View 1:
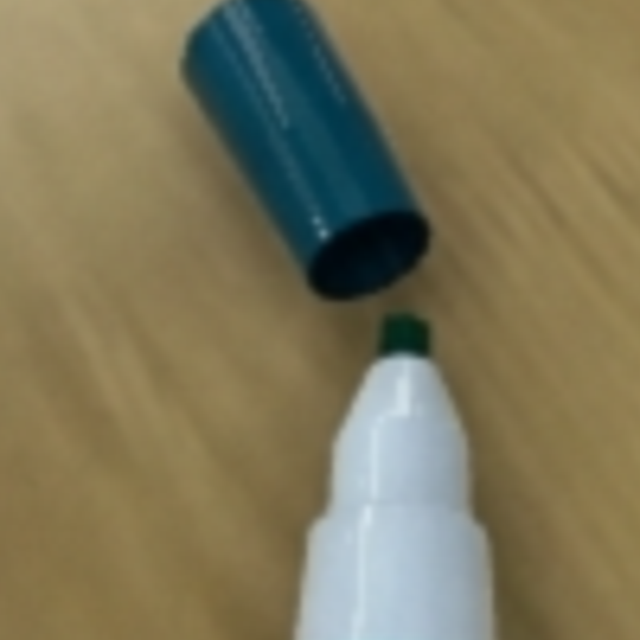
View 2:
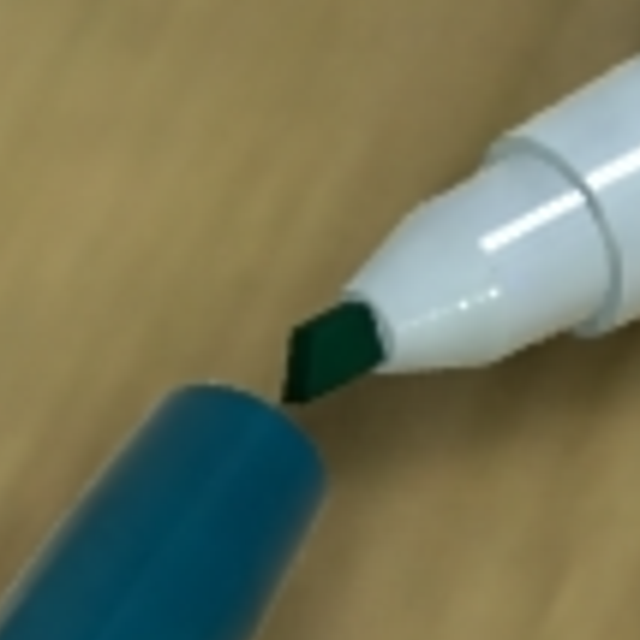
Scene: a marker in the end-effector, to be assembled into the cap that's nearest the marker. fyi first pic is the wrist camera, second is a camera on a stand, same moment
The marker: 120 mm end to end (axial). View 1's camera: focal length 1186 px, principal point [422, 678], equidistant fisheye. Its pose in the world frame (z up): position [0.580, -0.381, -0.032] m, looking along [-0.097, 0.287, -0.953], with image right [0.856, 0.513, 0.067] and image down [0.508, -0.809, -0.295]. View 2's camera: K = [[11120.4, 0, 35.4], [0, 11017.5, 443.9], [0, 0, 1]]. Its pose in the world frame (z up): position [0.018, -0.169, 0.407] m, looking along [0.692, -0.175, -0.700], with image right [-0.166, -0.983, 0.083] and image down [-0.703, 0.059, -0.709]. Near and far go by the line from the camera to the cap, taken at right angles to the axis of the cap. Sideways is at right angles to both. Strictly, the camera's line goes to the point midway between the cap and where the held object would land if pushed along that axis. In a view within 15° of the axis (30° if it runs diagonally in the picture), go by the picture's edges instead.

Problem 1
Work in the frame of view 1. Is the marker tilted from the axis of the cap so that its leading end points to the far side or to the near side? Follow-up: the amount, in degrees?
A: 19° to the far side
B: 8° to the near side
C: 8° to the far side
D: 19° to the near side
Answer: C
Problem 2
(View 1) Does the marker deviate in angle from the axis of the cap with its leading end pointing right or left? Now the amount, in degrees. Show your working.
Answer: Leading end at [401, 312]
30 mm back along its center line: [390, 600]
If it were straight, that would be at [541, 574]
The difference has a component of 143.9 px left
At about 11.53 px/mm, that's 143.9 / 11.53 = 12.5 mm
Its rear end leans asin(12.5 / 30) = 25° that way, so its leading end points right
Final answer: right, 25°
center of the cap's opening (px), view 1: [370, 256]
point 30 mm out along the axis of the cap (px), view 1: [503, 502]
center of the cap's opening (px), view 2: [236, 461]
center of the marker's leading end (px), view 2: [286, 386]
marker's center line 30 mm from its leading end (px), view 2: [611, 218]
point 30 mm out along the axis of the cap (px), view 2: [410, 200]
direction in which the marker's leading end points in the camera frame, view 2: [-0.77, 0.40, -0.49]
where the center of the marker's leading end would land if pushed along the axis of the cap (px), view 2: [240, 456]
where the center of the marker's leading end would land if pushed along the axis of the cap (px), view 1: [368, 253]
